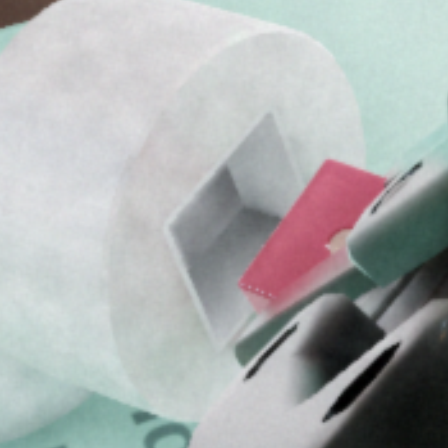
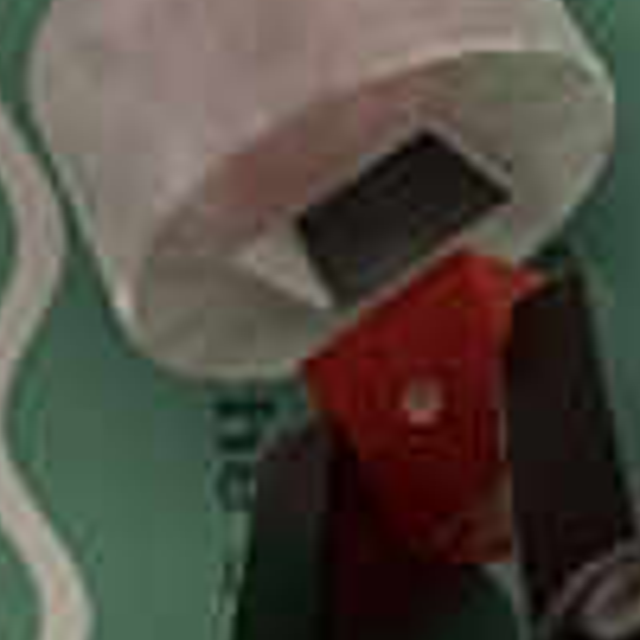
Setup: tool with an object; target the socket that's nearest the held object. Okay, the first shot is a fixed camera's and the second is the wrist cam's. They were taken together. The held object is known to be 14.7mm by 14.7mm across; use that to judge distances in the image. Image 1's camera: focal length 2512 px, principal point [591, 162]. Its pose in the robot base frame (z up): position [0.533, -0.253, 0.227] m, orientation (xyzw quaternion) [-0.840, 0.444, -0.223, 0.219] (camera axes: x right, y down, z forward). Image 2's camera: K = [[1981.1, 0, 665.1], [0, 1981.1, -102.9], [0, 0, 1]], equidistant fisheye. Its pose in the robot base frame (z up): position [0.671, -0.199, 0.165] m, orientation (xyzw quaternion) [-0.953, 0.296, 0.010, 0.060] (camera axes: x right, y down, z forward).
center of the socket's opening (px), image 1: [244, 227]
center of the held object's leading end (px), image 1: [311, 264]
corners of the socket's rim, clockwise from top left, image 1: [270, 108], [315, 229], [219, 345], [167, 226]
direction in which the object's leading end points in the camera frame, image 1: [-0.81, -0.26, 0.52]
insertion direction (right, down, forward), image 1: [-0.84, -0.24, 0.48]
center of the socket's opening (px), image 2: [379, 228]
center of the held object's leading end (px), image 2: [436, 321]
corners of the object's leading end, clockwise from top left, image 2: [292, 363], [459, 240], [572, 280], [415, 391]
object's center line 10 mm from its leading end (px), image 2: [496, 446]
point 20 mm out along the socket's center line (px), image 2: [515, 471]
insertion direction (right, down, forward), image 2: [-0.49, -0.70, 0.51]
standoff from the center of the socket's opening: 7.2 mm
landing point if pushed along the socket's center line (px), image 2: [390, 237]
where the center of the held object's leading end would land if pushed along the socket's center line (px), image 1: [249, 244]
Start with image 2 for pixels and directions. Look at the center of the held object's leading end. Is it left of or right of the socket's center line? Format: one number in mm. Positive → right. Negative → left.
+0.3
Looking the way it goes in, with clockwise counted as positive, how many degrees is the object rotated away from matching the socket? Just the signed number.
-10
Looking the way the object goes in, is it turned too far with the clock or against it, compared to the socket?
Against it
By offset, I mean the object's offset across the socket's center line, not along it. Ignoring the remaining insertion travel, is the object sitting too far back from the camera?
Yes.
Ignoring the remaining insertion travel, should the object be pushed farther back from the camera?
No.
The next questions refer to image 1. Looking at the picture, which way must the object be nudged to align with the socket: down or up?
Up
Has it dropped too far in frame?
Yes
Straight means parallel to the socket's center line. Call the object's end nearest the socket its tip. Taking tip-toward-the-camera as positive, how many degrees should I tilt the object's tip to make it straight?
3 degrees
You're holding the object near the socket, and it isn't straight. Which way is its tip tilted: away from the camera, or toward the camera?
away
